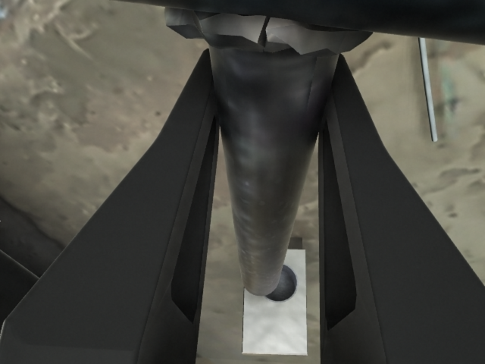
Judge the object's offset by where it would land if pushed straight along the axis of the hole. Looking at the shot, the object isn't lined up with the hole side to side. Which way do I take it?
Right
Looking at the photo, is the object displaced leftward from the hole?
Yes
